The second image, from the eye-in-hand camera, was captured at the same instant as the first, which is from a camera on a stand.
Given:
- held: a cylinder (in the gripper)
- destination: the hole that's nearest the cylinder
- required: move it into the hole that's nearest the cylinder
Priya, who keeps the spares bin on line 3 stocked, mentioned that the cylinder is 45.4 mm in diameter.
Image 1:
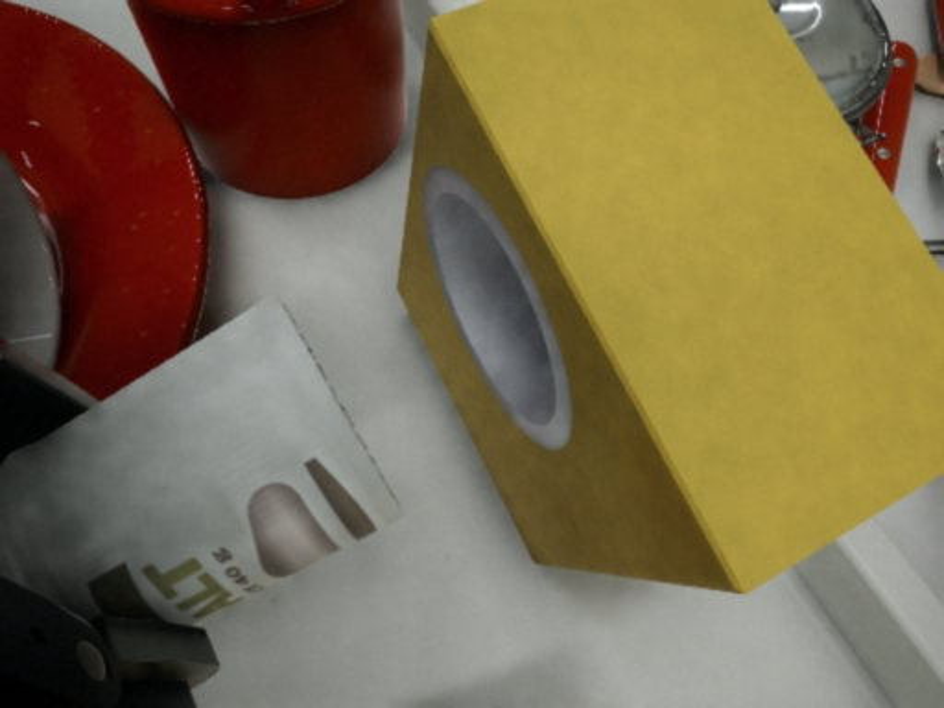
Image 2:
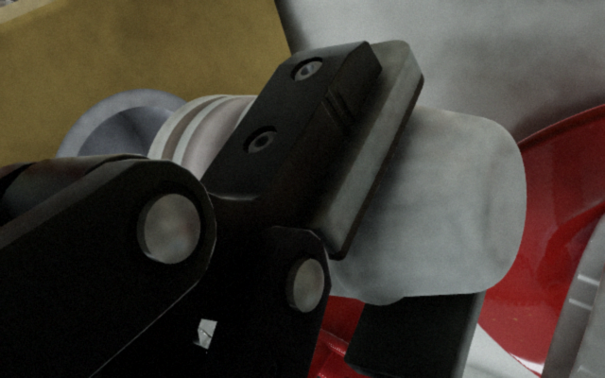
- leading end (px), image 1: x=341, y=404
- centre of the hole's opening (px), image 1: x=489, y=312
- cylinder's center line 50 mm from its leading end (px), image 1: x=75, y=555
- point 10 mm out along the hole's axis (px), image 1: x=441, y=334
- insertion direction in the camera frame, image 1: [0.88, -0.41, 0.24]
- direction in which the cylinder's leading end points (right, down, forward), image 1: [0.85, -0.49, 0.18]
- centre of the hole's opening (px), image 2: x=148, y=187
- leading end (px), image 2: x=221, y=187
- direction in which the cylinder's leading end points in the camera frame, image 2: [-0.77, -0.05, 0.64]
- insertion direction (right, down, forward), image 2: [-0.75, -0.15, 0.64]
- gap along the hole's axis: 31.5 mm
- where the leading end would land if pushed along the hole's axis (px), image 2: x=150, y=171
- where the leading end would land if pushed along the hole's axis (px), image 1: x=495, y=334
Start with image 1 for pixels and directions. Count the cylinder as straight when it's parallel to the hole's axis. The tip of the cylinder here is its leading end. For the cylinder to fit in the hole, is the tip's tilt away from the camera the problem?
No
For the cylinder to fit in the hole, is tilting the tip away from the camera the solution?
Yes
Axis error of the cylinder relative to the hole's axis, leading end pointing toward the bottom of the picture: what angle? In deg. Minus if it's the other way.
-5
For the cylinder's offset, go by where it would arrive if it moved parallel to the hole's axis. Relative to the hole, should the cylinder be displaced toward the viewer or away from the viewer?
Toward the viewer
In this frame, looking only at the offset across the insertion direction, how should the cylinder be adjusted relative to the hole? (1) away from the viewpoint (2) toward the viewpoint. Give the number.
2
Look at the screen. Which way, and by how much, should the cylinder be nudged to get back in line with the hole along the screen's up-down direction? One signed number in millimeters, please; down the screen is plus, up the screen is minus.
-4.2 mm
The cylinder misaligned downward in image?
Yes
